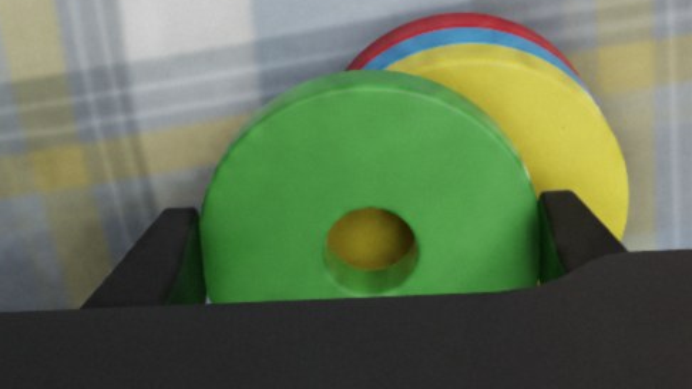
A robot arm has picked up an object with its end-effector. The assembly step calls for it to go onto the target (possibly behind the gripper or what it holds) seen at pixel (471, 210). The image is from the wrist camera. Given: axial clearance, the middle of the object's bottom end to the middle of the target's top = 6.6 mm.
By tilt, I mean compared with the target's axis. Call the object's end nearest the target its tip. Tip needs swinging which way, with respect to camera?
Toward the camera.

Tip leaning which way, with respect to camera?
Away from the camera.

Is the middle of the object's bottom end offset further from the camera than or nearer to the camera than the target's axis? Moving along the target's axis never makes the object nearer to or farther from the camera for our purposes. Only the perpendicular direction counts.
Nearer

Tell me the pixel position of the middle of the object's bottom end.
(371, 228)

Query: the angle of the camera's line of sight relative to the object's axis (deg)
23 degrees

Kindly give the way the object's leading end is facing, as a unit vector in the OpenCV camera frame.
[0.00, -0.34, 0.94]

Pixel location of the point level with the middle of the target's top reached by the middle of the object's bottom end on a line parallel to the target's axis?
(371, 207)

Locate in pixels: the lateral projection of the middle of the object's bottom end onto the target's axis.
(475, 231)
